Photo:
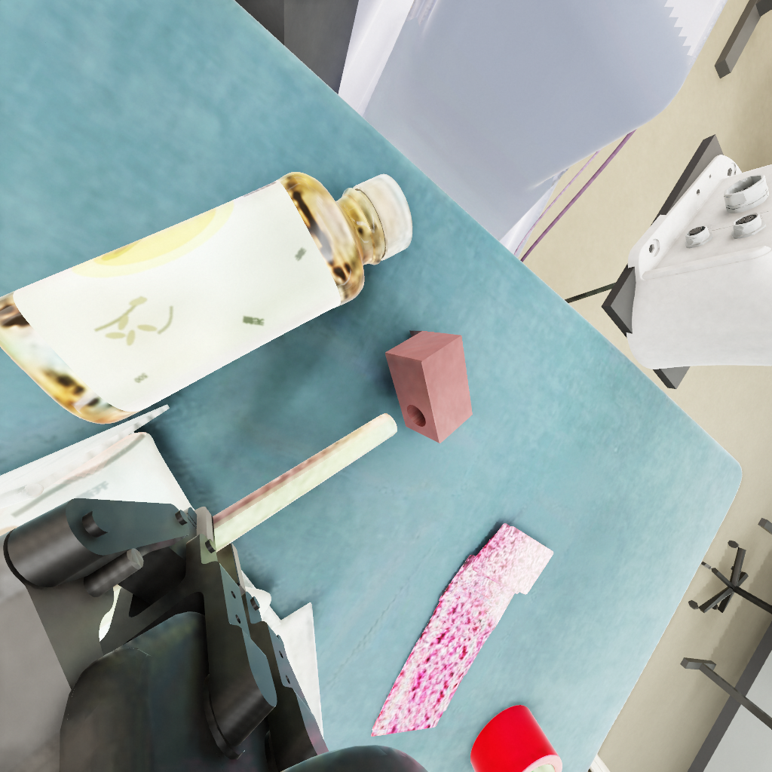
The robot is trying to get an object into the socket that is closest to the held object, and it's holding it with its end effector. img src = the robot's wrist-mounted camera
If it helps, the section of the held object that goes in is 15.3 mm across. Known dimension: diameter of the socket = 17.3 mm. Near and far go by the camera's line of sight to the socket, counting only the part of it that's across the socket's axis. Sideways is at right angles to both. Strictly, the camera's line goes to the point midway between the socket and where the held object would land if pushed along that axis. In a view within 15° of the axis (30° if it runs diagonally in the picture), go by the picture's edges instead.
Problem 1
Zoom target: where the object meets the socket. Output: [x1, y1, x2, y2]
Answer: [310, 340, 450, 480]
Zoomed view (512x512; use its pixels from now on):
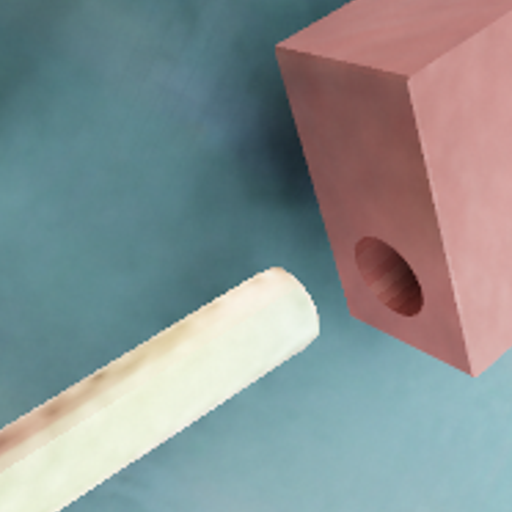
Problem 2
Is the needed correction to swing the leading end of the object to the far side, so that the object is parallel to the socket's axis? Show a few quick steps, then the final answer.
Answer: Leading end at x=298, y=299
30 mm back along its center line: x=156, y=390
If it were straight, that would be at x=166, y=398
The difference has a component of 4.0 px to the far side
At about 1.64 px/mm, that's 4.0 / 1.64 = 2.4 mm
Its tail end leans asin(2.4 / 30) = 5° that way, so its leading end points to the near side
Final answer: Yes
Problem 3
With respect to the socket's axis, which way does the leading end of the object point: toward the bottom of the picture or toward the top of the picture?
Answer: Down
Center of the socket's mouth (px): x=388, y=276
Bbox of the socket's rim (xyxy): [354, 236, 423, 316]
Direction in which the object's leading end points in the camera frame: [0.80, -0.46, 0.38]
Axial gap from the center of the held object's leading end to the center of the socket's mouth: 17.4 mm
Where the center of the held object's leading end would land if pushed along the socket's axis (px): x=367, y=248
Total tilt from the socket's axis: 6 degrees
